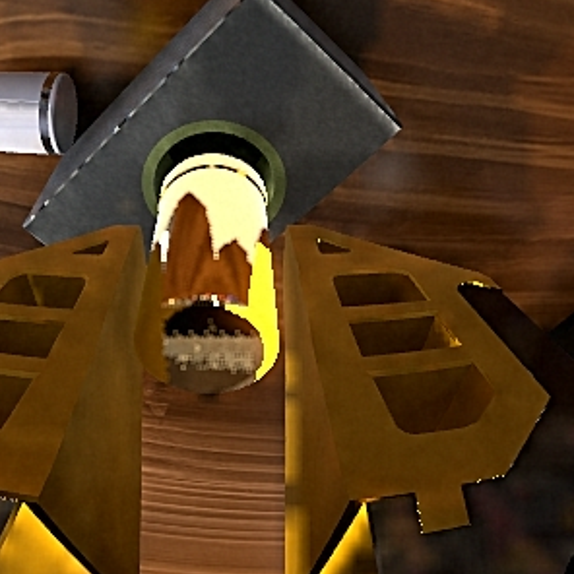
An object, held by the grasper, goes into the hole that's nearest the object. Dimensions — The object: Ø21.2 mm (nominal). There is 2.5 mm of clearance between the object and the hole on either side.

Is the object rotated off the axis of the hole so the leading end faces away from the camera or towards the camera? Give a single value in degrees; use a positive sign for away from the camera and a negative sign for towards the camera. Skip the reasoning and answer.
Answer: -1

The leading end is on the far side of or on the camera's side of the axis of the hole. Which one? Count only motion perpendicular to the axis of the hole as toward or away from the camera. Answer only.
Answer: camera's side

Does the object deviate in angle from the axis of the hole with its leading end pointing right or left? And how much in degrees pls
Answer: 0 degrees
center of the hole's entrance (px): (213, 186)
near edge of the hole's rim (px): (215, 131)
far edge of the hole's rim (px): (212, 235)
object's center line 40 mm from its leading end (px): (207, 347)
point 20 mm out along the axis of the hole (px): (212, 239)
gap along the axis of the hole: 9.0 mm
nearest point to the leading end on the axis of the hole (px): (213, 208)
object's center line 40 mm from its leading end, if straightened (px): (208, 345)
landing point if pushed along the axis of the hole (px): (214, 178)
